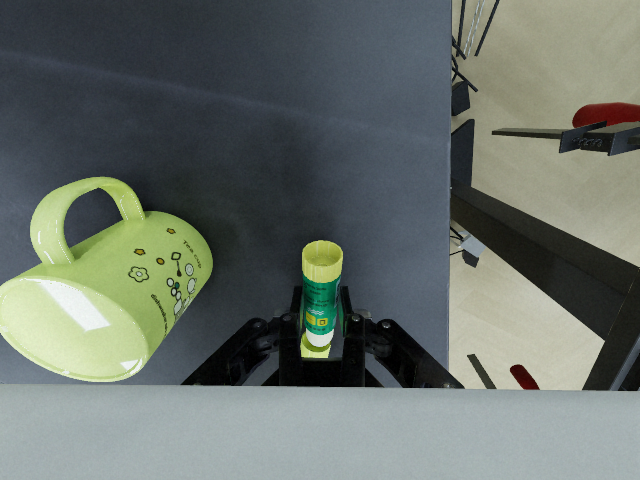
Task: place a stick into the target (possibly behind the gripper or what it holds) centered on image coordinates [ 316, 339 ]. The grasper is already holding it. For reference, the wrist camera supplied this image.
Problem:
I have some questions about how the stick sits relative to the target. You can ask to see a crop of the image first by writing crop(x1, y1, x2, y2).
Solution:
crop(250, 240, 390, 380)
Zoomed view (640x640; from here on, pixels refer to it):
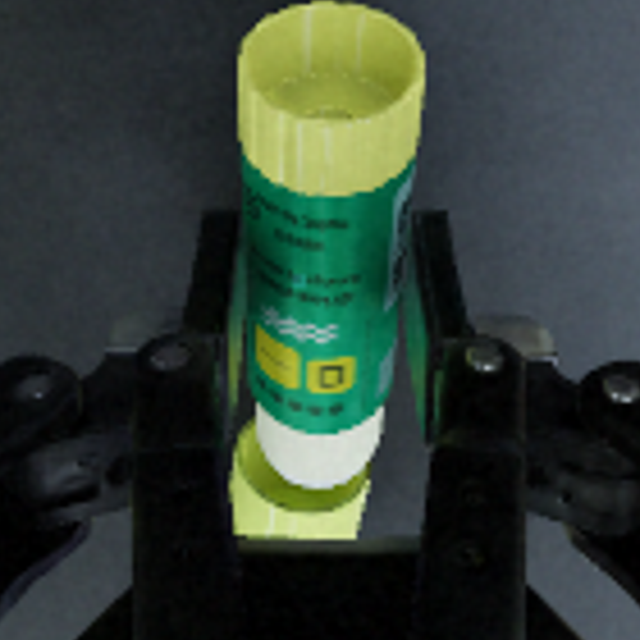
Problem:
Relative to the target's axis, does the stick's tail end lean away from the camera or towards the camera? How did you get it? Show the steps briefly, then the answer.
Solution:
If it were straight, the stick would be seen about 43° from end-on
It's seen about 31° from end-on
Its tail end leans 43 - 31 = 12° towards the camera, so its leading end points away from the camera
Answer: towards
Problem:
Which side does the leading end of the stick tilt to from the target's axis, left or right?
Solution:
right
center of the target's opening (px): [303, 455]
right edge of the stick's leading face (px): [373, 444]
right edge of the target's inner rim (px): [364, 469]
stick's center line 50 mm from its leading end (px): [323, 292]
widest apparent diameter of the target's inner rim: 124 px
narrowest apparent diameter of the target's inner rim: 97 px
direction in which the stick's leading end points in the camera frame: [-0.02, 0.79, 0.61]
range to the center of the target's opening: 27.1 cm
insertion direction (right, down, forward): [-0.14, 0.89, 0.44]
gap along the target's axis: 8.5 mm
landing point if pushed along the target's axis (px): [312, 462]
